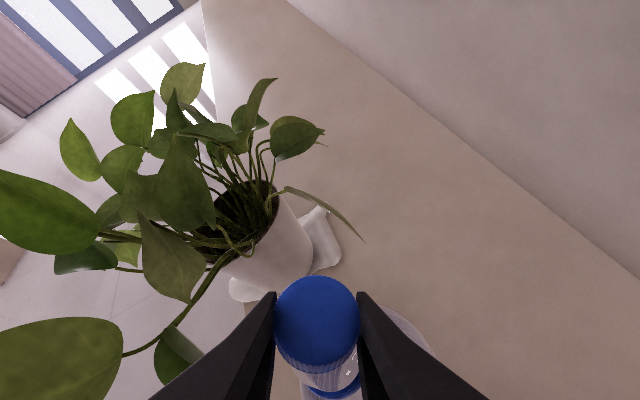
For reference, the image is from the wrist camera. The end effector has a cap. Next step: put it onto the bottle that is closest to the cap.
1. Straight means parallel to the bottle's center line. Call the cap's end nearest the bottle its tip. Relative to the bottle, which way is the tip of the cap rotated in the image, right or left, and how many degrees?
Left, 26 degrees
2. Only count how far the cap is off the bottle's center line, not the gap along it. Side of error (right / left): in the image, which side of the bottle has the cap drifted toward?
Right
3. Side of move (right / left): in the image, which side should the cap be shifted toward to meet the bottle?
Left
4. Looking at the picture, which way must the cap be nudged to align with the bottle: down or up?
Down
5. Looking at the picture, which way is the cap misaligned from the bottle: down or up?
Up
